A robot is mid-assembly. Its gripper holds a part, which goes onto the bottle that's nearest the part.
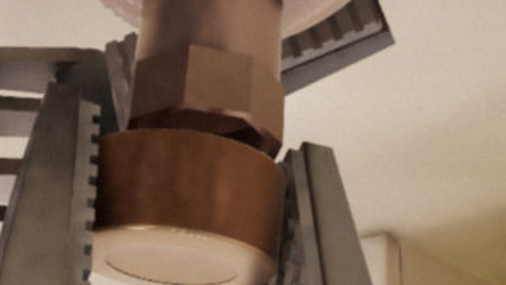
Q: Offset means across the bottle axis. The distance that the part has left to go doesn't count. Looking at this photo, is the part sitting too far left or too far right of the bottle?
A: It's sitting too far left.
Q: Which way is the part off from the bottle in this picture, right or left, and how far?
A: Left, 1.9 mm
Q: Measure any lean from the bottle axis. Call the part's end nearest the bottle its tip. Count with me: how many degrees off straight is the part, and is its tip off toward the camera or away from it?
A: 9 degrees, toward the camera.
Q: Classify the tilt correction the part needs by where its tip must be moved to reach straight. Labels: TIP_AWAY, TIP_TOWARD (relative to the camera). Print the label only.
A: TIP_AWAY
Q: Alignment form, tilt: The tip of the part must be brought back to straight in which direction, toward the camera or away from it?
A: The tip must be brought back 9° away from the camera.
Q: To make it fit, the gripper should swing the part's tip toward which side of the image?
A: Left
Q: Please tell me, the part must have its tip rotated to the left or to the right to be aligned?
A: To the left.
